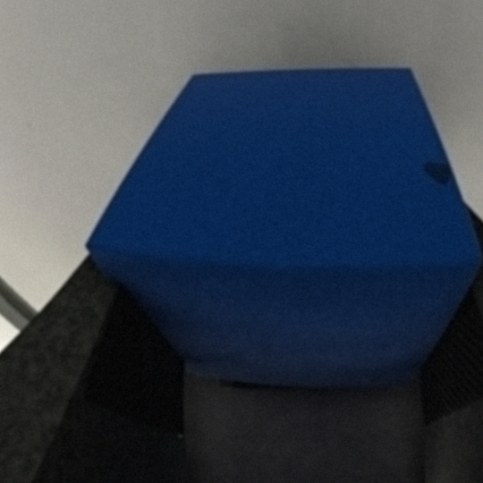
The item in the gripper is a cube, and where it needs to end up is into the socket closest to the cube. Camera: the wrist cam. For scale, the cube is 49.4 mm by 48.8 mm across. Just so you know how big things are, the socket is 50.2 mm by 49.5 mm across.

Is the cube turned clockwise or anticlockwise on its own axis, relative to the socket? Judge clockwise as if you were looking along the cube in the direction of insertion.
Clockwise

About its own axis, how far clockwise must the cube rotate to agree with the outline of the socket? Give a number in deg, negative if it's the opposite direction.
-4

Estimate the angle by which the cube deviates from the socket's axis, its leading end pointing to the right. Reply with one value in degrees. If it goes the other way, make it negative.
0

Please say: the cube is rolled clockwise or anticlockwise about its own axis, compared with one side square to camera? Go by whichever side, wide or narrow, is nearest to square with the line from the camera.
Clockwise

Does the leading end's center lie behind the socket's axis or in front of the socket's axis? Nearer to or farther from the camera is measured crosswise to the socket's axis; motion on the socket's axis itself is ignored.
In front

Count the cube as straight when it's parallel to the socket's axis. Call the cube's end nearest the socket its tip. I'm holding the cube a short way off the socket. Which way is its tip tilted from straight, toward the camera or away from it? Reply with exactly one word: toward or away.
away

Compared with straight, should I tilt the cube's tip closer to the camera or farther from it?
Closer to the camera.

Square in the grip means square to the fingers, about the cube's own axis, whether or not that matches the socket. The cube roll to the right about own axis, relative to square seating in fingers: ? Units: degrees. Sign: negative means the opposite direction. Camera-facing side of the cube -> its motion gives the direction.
-7

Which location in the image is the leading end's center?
(304, 294)

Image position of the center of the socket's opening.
(313, 311)

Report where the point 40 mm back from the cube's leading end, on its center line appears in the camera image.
(291, 178)

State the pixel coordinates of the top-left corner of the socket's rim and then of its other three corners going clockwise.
(241, 253), (384, 246), (411, 380), (218, 386)

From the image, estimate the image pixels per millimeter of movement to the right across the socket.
3.4

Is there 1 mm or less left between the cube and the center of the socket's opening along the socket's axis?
No

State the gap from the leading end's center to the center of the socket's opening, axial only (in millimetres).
16 mm

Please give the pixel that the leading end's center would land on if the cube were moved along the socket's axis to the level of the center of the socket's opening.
(307, 327)

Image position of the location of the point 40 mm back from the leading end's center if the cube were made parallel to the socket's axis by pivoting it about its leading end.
(290, 163)

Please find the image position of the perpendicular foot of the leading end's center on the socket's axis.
(311, 278)
